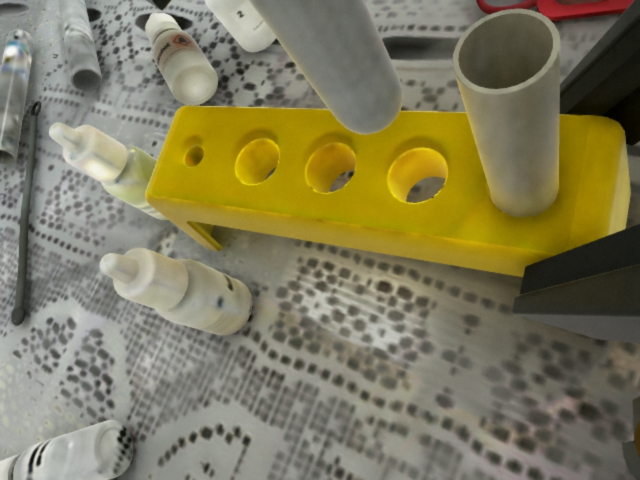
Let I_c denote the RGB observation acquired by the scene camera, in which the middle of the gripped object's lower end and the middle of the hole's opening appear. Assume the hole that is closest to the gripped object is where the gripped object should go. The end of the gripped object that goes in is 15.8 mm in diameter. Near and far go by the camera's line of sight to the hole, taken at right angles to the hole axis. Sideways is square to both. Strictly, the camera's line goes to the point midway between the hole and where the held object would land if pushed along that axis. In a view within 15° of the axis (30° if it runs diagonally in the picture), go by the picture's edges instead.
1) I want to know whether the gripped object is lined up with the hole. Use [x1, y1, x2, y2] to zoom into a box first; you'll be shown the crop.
[200, 0, 550, 350]
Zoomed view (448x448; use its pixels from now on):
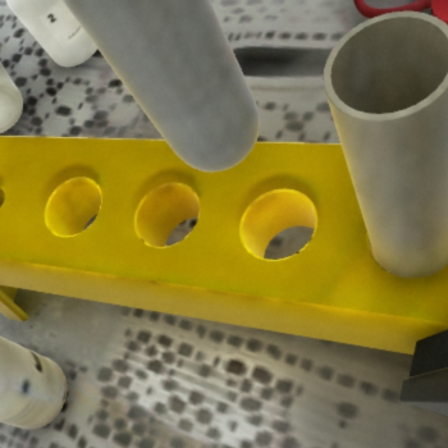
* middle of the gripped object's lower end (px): [223, 143]
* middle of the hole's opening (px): [277, 224]
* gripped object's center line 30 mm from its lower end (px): [152, 21]
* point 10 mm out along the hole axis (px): [265, 202]
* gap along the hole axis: 31 mm
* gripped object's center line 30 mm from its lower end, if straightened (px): [153, 25]
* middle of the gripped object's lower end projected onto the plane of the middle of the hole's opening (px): [269, 219]
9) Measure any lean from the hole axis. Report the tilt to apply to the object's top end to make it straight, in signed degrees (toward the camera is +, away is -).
+2°
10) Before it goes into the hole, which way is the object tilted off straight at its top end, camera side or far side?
Far side
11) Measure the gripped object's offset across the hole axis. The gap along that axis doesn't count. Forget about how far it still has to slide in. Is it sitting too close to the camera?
No
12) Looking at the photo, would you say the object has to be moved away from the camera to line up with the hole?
No
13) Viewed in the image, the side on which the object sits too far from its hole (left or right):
Left
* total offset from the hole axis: 2 mm
